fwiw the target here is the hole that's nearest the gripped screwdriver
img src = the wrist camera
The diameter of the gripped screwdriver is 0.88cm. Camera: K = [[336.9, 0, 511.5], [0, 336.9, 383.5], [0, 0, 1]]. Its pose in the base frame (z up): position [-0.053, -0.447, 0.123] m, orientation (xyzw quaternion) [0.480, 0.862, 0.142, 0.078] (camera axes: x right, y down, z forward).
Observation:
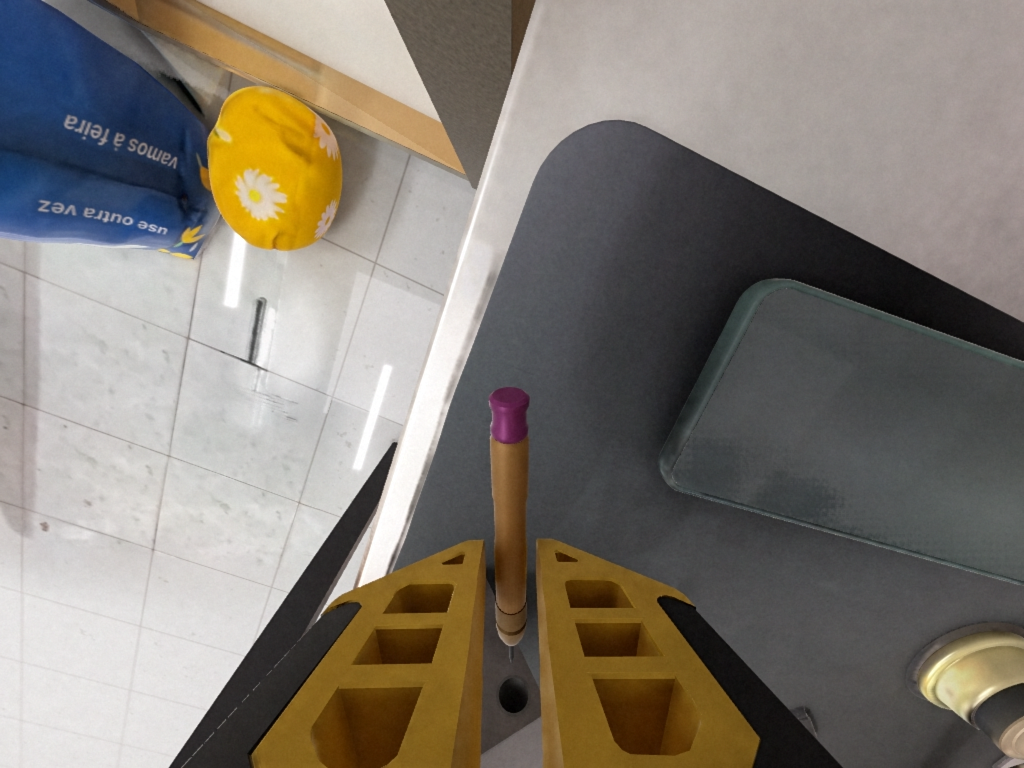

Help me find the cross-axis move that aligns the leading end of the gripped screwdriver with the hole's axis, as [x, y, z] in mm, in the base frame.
[-0.3, 0.4, 0.6]
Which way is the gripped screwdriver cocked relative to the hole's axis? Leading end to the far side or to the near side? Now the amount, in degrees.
far side, 8°
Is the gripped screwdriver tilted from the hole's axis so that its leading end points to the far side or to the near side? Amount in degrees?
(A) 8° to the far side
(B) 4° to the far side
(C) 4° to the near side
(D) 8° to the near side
A
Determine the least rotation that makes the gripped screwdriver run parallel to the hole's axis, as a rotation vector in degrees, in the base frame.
[4, -7, 0]
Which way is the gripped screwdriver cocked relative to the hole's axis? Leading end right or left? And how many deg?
0°
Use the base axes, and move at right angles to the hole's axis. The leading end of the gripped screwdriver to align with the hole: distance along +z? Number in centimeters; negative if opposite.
0.1
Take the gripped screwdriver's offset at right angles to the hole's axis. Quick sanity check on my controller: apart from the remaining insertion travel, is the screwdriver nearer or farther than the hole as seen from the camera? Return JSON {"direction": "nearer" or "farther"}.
{"direction": "farther"}
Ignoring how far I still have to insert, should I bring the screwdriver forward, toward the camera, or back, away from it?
I should bring it forward.
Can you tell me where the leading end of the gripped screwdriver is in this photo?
(511, 662)
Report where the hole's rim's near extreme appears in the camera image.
(513, 713)
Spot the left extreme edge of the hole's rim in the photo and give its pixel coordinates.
(498, 695)
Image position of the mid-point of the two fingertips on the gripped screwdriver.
(510, 551)
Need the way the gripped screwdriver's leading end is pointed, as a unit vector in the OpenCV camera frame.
[0.00, 0.90, 0.45]
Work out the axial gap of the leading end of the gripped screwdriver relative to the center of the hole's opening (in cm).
1.5 cm
